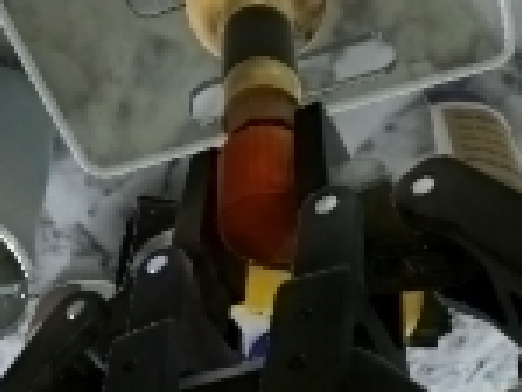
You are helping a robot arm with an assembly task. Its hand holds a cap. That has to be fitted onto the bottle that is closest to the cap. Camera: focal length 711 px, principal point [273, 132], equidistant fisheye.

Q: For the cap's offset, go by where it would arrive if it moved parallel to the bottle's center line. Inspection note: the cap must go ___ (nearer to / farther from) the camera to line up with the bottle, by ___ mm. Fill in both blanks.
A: Nearer to, 3 mm

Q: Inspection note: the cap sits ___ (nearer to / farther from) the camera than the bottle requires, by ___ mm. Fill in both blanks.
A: Farther from, 3 mm

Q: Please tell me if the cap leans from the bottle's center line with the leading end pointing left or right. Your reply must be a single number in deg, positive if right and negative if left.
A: 3

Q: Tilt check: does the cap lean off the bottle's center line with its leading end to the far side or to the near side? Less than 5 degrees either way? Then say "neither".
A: neither
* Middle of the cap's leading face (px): [266, 163]
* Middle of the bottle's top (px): [265, 148]
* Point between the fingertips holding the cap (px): [274, 157]
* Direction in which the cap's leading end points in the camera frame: [0.01, -0.59, 0.81]
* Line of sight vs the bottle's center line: 36 degrees
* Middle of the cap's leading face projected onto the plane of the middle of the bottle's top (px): [266, 158]
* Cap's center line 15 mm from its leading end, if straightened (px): [269, 204]
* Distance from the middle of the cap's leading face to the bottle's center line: 3 mm
